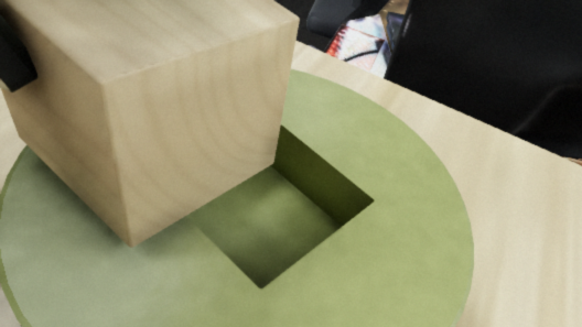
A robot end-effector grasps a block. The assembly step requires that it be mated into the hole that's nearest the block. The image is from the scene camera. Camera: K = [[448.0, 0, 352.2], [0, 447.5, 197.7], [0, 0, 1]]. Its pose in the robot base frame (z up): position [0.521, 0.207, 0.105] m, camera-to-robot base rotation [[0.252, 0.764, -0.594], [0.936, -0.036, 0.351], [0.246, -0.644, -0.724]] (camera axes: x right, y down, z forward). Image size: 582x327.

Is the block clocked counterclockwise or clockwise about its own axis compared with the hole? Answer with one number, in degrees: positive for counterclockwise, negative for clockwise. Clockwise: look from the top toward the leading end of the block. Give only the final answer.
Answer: 2
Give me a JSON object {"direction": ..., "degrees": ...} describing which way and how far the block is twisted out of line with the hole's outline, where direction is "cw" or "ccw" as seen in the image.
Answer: {"direction": "ccw", "degrees": 2}
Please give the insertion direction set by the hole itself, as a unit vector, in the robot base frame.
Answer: [0.00, 0.00, -1.00]
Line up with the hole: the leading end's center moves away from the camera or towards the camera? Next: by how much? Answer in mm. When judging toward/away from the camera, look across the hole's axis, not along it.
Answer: 8.8 mm towards
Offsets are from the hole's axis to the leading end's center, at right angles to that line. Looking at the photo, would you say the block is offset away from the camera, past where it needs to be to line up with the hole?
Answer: Yes
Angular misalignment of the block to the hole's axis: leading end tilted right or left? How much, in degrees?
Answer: 0°
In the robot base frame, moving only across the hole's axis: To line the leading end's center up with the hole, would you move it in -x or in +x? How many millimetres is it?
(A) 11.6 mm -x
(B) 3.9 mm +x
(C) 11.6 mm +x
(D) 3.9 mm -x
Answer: C
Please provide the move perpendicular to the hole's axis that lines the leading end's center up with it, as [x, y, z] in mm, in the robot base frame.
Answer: [11.6, 32.9, 0.0]
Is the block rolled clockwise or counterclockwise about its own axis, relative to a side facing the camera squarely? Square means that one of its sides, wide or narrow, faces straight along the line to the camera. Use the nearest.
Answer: Counterclockwise
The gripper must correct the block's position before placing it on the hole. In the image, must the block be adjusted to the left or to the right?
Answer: To the right
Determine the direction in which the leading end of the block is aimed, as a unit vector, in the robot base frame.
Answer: [0.00, -0.01, -1.00]
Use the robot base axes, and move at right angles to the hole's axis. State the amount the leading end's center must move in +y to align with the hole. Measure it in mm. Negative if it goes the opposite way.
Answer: 32.9
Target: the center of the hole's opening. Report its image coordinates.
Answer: x=267, y=189
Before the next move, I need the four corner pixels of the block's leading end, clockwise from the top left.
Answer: x=18, y=137, x=172, y=81, x=274, y=164, x=130, y=250
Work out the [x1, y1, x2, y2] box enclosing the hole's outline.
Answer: [145, 116, 375, 289]
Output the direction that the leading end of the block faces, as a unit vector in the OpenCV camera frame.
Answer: [-0.25, 0.65, 0.72]
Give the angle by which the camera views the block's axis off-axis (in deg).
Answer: 46
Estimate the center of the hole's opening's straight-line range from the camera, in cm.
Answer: 14.8 cm
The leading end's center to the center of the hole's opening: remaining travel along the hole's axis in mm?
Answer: 5.5 mm
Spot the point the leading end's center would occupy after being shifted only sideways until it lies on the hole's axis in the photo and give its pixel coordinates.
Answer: x=269, y=177
